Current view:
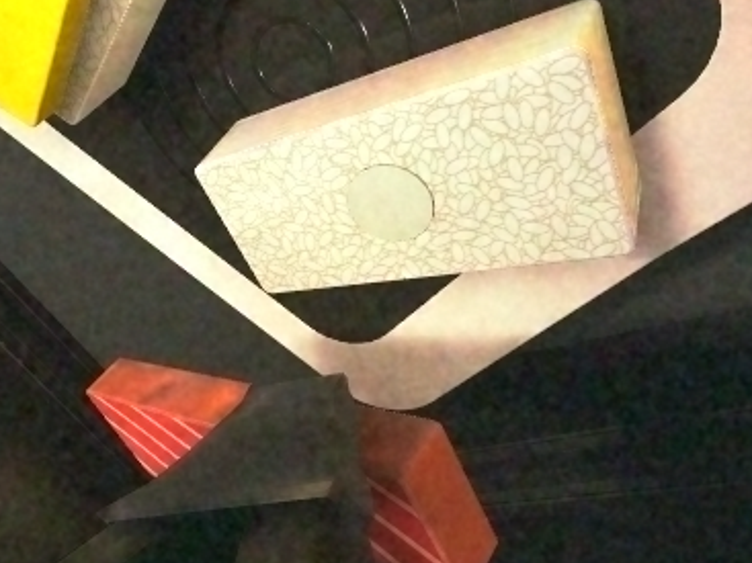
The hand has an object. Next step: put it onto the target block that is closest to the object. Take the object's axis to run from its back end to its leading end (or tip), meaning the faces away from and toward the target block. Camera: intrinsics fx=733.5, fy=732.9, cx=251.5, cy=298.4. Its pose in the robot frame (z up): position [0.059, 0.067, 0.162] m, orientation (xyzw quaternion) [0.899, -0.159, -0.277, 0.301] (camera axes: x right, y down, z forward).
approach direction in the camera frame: [0.40, -0.63, 0.67]
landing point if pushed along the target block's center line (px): [344, 298]
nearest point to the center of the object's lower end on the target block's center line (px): [320, 344]
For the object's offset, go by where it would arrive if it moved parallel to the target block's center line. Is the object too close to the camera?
No.
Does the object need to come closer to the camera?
Yes.
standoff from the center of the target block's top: 36 mm
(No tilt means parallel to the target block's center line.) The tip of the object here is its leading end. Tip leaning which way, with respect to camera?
Toward the camera.
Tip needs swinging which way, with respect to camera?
Away from the camera.
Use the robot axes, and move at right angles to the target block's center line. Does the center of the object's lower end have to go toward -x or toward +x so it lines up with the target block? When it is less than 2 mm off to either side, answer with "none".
+x
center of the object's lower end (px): [276, 431]
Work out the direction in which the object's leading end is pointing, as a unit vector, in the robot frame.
[0.26, 0.00, -0.97]
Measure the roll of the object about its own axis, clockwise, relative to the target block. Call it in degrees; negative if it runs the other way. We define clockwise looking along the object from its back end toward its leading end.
0
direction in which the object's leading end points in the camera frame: [0.59, -0.63, 0.49]
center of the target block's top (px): [390, 207]
